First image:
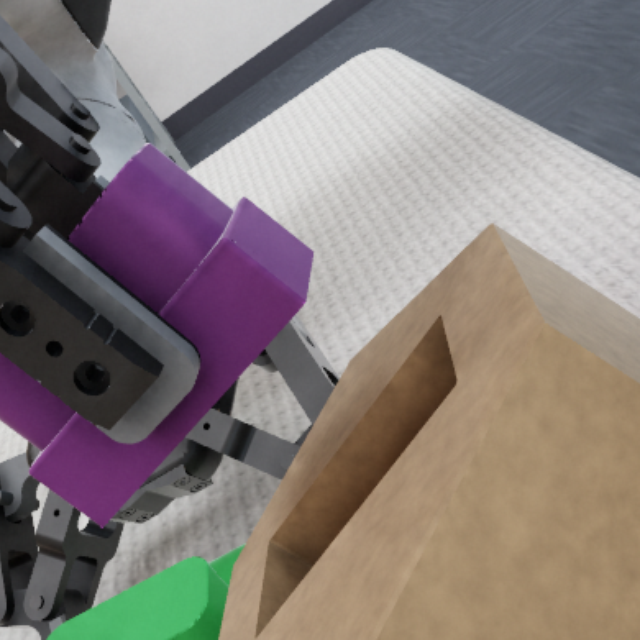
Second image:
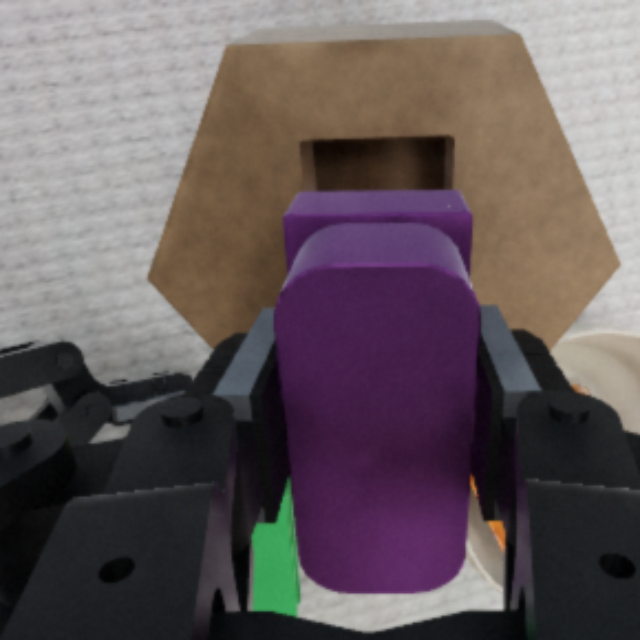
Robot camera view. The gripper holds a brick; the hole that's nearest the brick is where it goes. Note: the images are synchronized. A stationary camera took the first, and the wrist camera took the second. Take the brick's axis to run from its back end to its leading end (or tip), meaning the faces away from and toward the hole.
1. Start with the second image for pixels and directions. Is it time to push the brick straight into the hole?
Not yet. Swing the brick's back end 7° away from the viewer, pivoting on its leading end. Then slide it straight in.
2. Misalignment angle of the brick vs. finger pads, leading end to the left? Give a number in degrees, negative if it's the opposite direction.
0
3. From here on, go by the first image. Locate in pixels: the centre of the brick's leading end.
(209, 387)
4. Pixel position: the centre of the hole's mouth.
(350, 473)
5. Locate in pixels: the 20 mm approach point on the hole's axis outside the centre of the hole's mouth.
(266, 422)
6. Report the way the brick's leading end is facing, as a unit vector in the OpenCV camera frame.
[0.78, 0.61, 0.14]
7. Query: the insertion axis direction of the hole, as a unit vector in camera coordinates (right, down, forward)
[0.85, 0.52, 0.10]
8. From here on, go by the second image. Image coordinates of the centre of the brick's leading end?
(381, 342)
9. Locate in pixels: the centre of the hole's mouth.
(381, 272)
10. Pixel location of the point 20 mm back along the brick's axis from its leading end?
(380, 390)
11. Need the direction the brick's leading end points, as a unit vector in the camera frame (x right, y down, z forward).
[0.00, -0.45, 0.89]
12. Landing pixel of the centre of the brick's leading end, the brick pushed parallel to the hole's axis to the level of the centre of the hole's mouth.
(382, 272)
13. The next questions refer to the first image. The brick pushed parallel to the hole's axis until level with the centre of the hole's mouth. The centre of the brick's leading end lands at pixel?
(350, 473)
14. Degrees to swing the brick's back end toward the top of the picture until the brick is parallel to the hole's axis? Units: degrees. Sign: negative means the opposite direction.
-6
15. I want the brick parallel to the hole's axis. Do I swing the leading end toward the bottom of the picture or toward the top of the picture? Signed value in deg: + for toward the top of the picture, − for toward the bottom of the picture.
6
